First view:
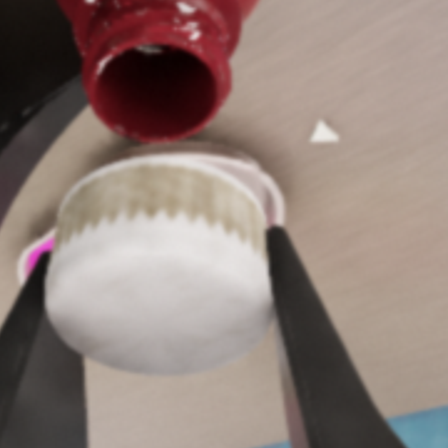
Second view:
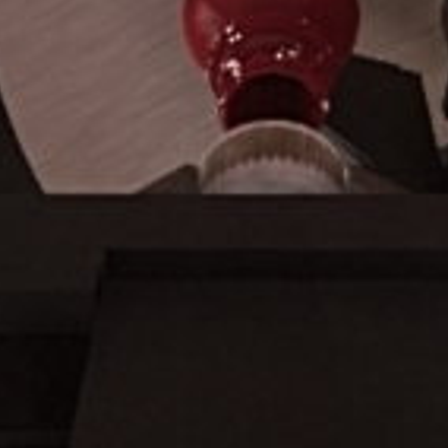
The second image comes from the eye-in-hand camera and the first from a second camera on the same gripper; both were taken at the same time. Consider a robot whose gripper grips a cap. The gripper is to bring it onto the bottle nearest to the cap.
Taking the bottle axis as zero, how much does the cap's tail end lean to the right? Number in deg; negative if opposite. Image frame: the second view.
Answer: 0
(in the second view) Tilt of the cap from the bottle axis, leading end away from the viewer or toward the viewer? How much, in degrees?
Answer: 5° toward
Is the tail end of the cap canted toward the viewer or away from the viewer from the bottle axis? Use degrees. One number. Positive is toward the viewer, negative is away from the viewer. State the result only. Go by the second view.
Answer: -5
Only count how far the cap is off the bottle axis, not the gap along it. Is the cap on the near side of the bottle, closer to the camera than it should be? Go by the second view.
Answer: Yes
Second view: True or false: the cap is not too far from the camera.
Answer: True
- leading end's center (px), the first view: x=161, y=232
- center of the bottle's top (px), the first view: x=155, y=95
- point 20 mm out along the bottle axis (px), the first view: x=154, y=180
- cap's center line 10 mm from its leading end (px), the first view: x=158, y=289
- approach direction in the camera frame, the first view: [0.04, -0.74, 0.68]
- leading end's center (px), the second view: x=271, y=182
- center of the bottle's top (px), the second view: x=272, y=113
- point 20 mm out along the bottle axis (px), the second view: x=273, y=168
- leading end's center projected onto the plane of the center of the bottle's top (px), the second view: x=270, y=103
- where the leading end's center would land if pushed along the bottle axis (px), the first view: x=161, y=106
